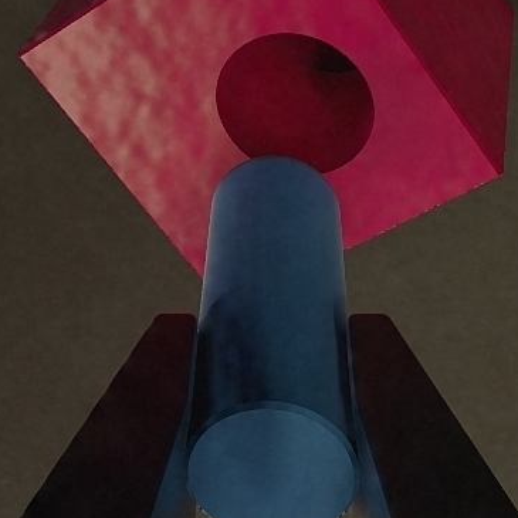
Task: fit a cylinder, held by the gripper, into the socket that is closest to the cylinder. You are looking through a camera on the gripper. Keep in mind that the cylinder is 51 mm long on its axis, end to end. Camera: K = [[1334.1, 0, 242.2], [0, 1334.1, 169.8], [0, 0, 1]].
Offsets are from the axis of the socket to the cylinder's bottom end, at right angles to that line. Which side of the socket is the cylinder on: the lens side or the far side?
the far side
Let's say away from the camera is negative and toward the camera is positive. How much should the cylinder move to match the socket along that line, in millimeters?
+8.9 mm
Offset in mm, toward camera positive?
-8.9 mm
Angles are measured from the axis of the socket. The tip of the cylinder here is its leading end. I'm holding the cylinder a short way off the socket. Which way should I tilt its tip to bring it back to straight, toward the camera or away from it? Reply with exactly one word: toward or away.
toward
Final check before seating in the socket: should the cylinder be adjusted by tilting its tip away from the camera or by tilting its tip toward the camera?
It should be adjusted by tilting its tip 7° toward the camera.
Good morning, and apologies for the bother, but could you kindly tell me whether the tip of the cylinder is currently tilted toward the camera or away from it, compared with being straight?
Away
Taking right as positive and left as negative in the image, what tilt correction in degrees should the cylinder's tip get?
8°
